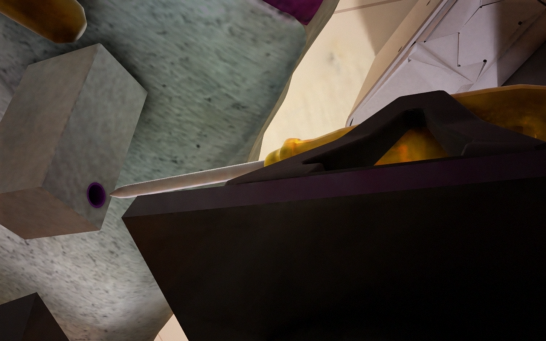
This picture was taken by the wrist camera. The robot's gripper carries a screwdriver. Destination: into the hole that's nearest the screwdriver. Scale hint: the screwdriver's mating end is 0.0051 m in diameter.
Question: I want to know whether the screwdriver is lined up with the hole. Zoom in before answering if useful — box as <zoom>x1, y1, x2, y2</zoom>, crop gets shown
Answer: <zoom>30, 140, 160, 270</zoom>
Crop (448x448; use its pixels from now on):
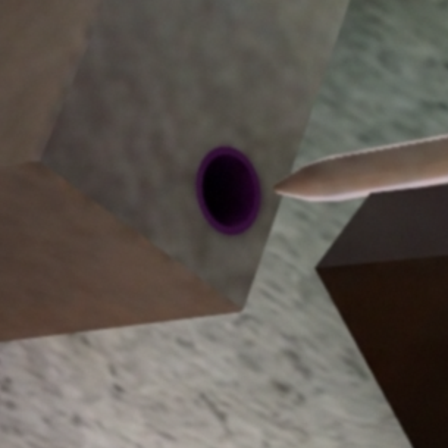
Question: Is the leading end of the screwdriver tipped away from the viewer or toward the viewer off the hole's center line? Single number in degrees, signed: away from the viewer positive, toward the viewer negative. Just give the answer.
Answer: -1
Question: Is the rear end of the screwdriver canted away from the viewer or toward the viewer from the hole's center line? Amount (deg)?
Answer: 1° away
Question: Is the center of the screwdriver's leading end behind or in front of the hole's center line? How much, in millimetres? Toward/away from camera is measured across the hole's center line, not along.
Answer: 5.0 mm in front
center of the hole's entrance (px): (228, 190)
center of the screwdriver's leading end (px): (276, 188)
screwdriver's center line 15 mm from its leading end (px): (381, 170)
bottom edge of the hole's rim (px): (234, 227)
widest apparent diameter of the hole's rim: 74 px
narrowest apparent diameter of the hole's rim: 52 px
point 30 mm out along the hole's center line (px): (429, 158)
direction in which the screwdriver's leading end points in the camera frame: [-0.88, 0.15, 0.45]
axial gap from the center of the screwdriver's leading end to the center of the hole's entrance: 11.9 mm
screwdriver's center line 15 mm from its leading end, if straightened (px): (379, 172)
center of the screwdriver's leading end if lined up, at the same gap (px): (305, 178)
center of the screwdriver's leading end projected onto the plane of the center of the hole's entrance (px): (199, 200)
